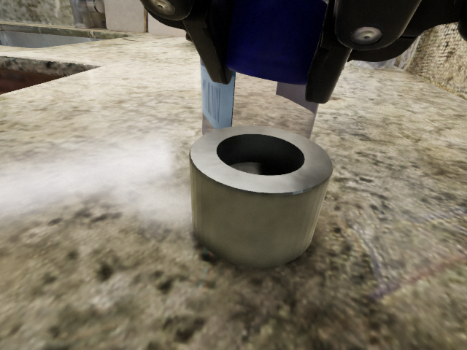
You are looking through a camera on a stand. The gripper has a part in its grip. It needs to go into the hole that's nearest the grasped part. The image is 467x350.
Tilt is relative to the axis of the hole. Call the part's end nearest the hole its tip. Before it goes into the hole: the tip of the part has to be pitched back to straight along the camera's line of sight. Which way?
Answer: Away from the lens
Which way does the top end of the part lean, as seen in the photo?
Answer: Right
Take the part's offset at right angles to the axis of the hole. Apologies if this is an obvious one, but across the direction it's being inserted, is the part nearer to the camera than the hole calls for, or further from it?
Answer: further
